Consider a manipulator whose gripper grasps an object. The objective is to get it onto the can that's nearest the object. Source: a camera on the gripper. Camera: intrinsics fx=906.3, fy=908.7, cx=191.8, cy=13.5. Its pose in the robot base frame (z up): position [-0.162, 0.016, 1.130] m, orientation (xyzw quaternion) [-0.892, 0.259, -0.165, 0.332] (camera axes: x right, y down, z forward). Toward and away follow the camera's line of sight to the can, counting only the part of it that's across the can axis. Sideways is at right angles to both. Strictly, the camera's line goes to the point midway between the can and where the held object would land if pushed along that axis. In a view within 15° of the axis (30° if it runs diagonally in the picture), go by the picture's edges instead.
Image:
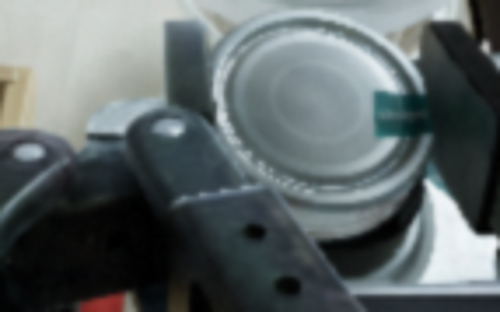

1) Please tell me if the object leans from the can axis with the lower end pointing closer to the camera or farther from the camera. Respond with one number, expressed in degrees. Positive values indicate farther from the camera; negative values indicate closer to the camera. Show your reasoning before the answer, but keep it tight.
If it were straight, the object would be seen about 38° from end-on
It's seen about 34° from end-on
Its upper end leans 38 - 34 = 4° closer to the camera, so its lower end points farther from the camera
Answer: 4
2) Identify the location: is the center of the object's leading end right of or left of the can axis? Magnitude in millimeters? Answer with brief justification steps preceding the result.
Lower end at (304, 138), can at (327, 159)
Gap along the axis ≈ 3.0 mm
Pushed straight on, it lands at (300, 147)
Its miss has a component of 29.3 px left
Scale that way ≈ 5.31 px/mm
Offset = 29.3 / 5.31 = 5.5 mm
Answer: Left, 5.5 mm
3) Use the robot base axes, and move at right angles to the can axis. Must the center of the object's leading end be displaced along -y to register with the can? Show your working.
Move right ≈ 5.5 mm, along [0.54, -0.84, 0.00]
Move farther from the camera ≈ -0.2 mm, along [0.84, 0.54, 0.00]
y: 5.5 × -0.84 + -0.2 × 0.54 = -4.7 mm
Answer: Yes
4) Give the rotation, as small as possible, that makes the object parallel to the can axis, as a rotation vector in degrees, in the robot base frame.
[-2, 3, 0]
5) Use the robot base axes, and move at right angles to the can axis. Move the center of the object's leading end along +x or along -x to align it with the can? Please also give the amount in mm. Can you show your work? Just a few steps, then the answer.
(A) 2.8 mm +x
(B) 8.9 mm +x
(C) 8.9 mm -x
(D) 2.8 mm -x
Move right ≈ 5.5 mm, along [0.54, -0.84, 0.00]
Move farther from the camera ≈ -0.2 mm, along [0.84, 0.54, 0.00]
x: 5.5 × 0.54 + -0.2 × 0.84 = 2.8 mm
Answer: A
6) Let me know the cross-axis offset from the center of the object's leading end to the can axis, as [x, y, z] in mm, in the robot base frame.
[2.8, -4.8, 0.0]
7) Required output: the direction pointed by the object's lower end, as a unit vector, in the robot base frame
[0.05, 0.04, -1.00]
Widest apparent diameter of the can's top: 205 px
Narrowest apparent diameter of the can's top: 160 px
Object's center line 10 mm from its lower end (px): (315, 108)
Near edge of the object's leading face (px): (266, 233)
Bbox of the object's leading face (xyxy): [191, 48, 415, 243]
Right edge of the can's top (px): (425, 198)
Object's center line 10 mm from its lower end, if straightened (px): (315, 106)
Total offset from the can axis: 5.5 mm
